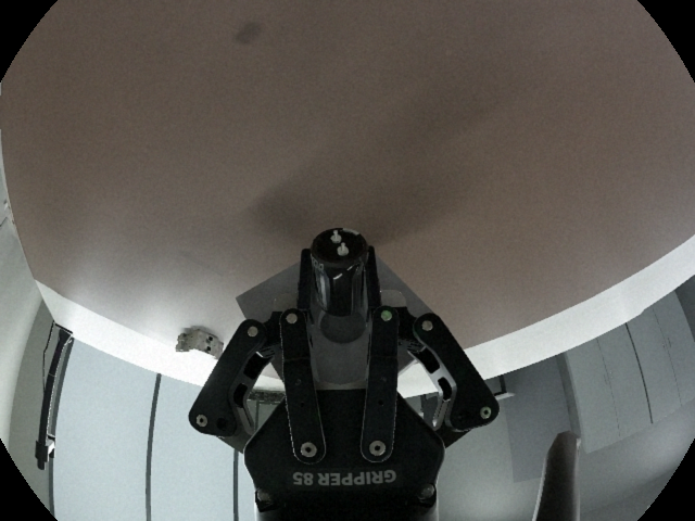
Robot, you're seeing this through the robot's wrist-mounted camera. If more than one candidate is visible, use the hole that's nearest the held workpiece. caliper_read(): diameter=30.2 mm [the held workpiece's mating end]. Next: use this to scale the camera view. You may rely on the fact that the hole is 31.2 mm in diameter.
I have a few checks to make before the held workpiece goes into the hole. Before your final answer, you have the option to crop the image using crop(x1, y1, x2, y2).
crop(260, 210, 430, 380)
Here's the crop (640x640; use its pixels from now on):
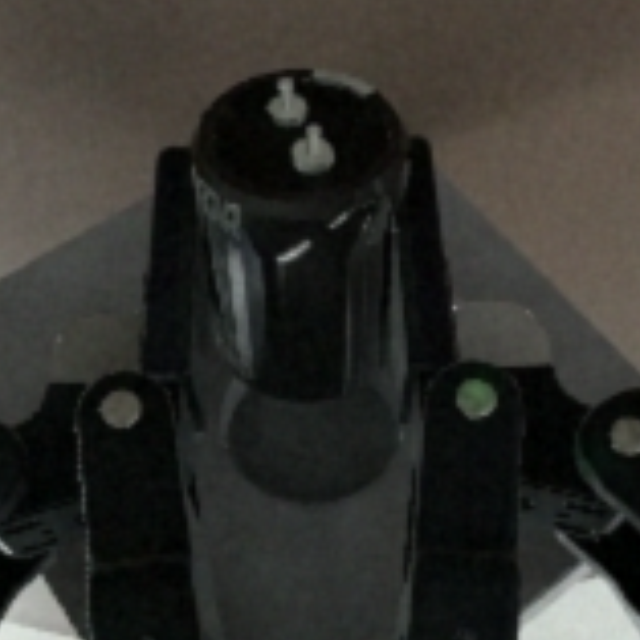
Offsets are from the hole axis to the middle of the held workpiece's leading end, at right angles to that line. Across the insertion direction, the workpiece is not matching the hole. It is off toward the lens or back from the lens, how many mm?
Back from the lens, 11.0 mm.
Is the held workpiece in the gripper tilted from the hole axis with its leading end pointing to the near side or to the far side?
Near side
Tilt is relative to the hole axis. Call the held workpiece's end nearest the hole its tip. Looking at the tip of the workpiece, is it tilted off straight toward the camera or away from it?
Toward
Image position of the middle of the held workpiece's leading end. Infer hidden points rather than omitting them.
(306, 331)
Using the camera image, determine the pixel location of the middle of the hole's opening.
(311, 418)
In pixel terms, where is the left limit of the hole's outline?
(220, 422)
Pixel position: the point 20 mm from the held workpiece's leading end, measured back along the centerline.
(303, 250)
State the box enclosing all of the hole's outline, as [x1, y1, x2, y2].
[220, 339, 401, 503]
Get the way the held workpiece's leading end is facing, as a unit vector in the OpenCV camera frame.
[0.00, 0.72, 0.70]
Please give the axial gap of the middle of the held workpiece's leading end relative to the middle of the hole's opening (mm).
11.2 mm
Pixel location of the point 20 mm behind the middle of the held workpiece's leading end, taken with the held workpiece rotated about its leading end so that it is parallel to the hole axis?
(303, 267)
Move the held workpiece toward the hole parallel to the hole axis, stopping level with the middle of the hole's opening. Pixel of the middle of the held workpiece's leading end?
(307, 361)
